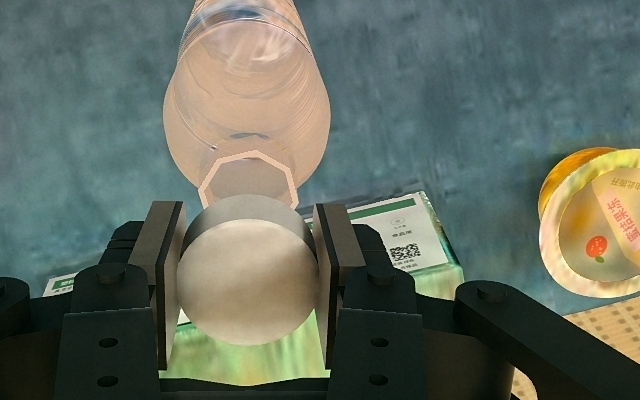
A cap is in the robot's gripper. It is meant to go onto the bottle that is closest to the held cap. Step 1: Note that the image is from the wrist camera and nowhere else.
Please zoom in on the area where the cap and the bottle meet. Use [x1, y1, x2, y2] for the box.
[100, 70, 370, 340]
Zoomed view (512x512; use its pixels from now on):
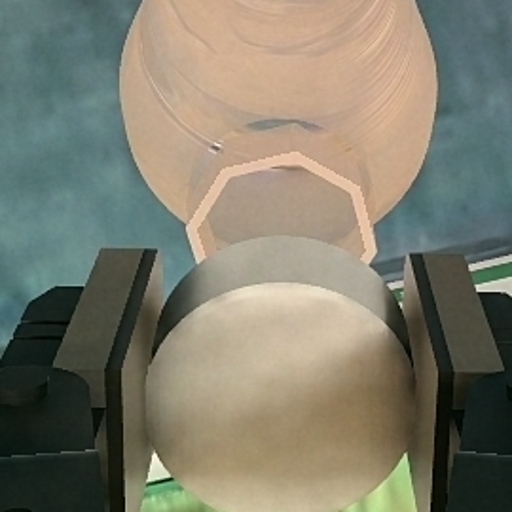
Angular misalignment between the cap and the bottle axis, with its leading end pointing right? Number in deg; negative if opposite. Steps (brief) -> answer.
Leading end at (282, 353)
10 mm back along its center line: (282, 393)
If it were straight, that would be at (283, 396)
The difference has a component of 1.0 px left
At about 8.9 px/mm, that's 1.0 / 8.9 = 0.1 mm
Its rear end leans asin(0.1 / 10) = 1° that way, so its leading end points right
Answer: 1
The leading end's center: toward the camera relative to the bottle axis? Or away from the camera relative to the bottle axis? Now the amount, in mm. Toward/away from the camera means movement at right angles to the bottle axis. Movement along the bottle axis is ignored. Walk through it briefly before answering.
Leading end at (282, 353), bottle at (282, 240)
Gap along the axis ≈ 20.9 mm
Pushed straight on, it lands at (281, 277)
Its miss has a component of 36.8 px away from the camera
Scale that way ≈ 6.87 px/mm
Offset = 36.8 / 6.87 = 5.4 mm
Answer: 5.4 mm away
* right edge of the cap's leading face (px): (409, 351)
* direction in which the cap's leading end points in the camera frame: [-0.08, -0.39, 0.92]
